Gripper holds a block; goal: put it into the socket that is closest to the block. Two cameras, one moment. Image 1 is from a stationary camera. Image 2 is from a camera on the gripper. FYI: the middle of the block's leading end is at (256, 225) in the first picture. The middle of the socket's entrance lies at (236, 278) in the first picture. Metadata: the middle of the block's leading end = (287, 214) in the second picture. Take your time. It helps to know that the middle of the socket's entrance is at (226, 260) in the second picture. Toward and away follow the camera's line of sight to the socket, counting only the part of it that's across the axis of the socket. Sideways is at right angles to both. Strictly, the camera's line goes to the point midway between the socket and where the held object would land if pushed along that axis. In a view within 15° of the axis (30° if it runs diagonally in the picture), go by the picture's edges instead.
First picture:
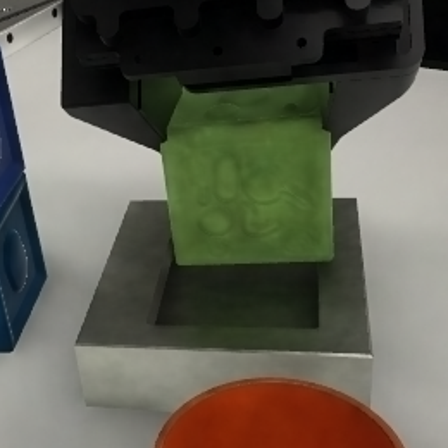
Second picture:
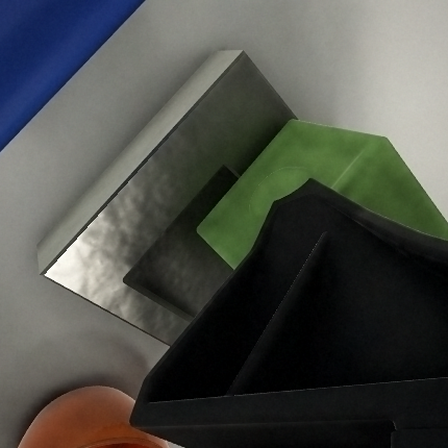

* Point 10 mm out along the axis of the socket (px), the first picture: (235, 254)
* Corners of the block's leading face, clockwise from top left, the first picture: (192, 194), (328, 187), (333, 263), (176, 267)
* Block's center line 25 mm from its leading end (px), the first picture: (251, 166)
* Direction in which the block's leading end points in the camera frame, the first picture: [0.18, 0.85, 0.50]
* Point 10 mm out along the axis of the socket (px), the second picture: (236, 270)
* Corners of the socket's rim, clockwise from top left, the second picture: (226, 160), (311, 244), (226, 346), (120, 280)
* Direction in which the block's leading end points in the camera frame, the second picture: [-0.48, -0.30, 0.83]
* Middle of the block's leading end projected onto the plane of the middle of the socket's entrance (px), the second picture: (282, 211)
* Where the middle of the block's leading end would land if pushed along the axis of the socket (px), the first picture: (256, 235)

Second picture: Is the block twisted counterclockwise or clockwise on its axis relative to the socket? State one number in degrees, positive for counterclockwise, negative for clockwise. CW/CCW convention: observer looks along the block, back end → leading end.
1

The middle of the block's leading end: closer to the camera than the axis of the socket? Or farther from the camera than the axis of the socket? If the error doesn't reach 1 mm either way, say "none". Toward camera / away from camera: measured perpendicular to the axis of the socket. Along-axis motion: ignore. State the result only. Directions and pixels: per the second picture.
Farther

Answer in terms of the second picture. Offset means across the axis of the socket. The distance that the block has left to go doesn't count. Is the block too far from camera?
Yes

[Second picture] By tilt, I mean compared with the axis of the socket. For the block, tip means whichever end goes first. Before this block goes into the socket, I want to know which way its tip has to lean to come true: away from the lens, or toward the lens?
Toward the lens

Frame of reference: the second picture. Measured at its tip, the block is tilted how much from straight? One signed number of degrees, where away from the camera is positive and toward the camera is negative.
+2°
